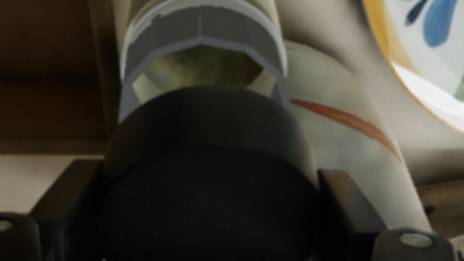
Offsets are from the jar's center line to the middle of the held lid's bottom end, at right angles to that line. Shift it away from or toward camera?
Toward
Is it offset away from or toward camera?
Away
